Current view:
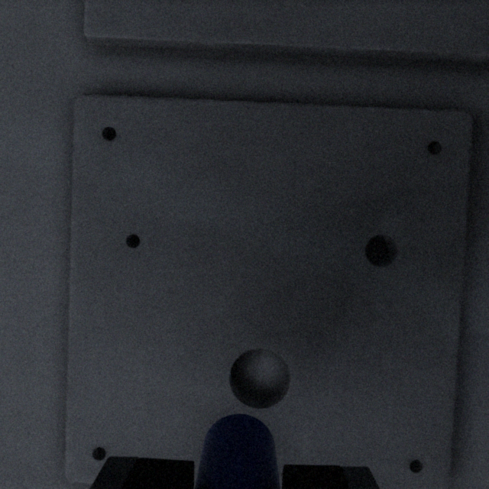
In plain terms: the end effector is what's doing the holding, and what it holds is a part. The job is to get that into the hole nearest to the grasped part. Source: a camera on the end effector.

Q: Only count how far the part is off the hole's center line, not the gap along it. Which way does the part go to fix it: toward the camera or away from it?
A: Toward the camera, 6 mm.
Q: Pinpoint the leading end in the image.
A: x=239, y=448
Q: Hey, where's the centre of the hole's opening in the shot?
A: x=260, y=378
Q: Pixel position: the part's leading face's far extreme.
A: x=240, y=483
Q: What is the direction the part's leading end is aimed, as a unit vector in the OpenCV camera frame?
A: [0.00, -0.05, 1.00]
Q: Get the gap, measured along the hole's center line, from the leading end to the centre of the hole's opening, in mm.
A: 29 mm
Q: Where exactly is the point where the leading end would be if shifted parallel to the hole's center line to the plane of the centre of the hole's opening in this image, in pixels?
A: x=239, y=399
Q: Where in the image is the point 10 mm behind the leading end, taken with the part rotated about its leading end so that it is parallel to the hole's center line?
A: x=238, y=471
